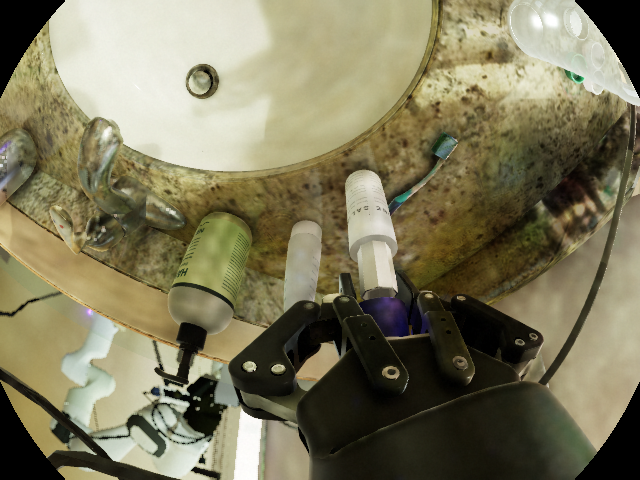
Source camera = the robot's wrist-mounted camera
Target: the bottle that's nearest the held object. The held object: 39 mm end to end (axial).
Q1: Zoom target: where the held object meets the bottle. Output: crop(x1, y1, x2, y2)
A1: crop(330, 260, 430, 360)
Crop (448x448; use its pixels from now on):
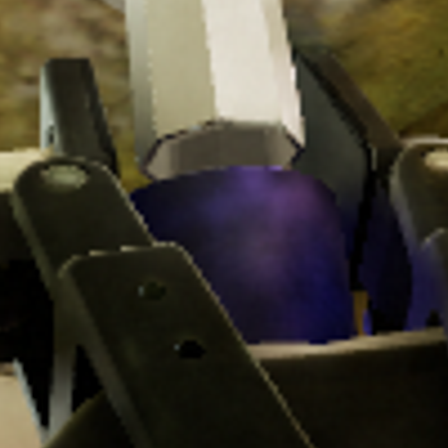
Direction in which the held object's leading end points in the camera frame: [0.02, -0.73, 0.68]
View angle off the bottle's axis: 62°
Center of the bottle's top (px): [222, 160]
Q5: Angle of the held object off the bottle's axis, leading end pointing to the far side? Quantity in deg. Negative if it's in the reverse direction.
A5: 0
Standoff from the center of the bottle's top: 7 mm
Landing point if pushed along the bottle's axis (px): [210, 183]
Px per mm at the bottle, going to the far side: 3.4
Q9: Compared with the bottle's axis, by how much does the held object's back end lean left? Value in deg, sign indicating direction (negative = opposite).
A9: -1
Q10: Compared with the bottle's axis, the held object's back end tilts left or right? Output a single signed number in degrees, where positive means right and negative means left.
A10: 1
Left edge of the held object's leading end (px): [92, 240]
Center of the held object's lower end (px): [215, 224]
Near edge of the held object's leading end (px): [208, 166]
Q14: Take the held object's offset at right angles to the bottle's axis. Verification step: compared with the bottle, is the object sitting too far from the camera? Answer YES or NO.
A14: YES
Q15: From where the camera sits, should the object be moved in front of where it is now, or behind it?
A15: in front
